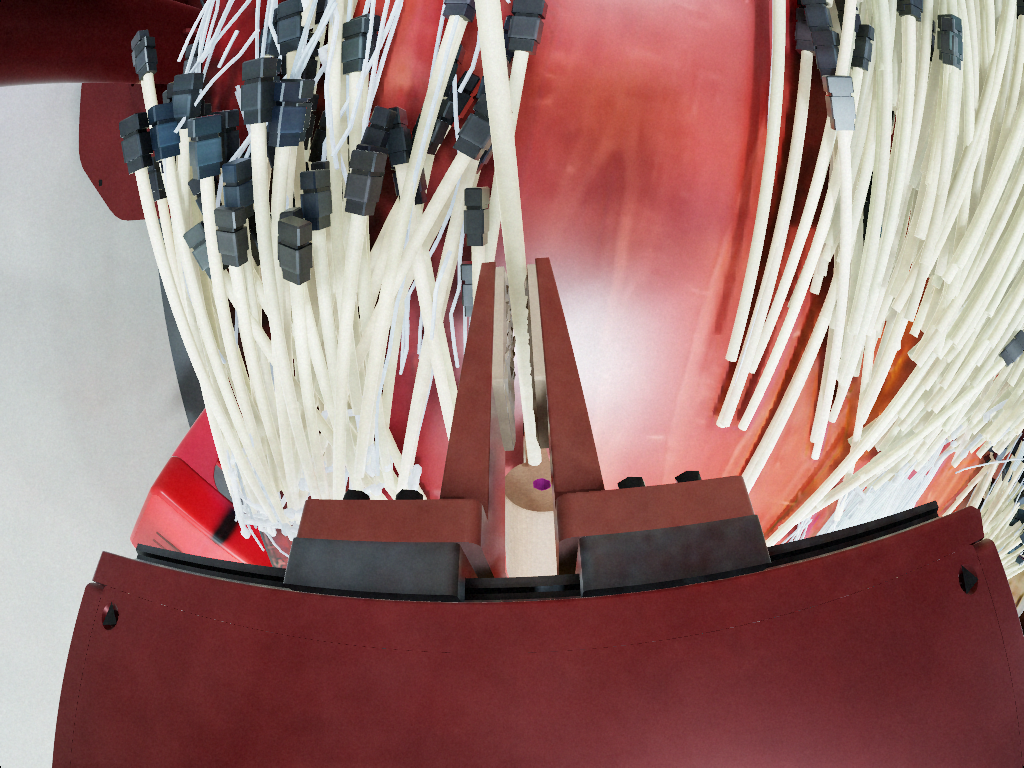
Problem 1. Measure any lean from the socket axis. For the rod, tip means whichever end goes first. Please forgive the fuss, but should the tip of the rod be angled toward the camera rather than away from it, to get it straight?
Yes
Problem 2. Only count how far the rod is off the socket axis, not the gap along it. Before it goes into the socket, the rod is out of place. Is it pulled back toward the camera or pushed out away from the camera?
Pushed out
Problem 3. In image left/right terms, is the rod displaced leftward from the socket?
Yes
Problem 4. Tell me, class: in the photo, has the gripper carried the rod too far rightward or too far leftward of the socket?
It has carried it too far leftward.
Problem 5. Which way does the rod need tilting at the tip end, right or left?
Left
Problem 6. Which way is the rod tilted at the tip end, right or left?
Right
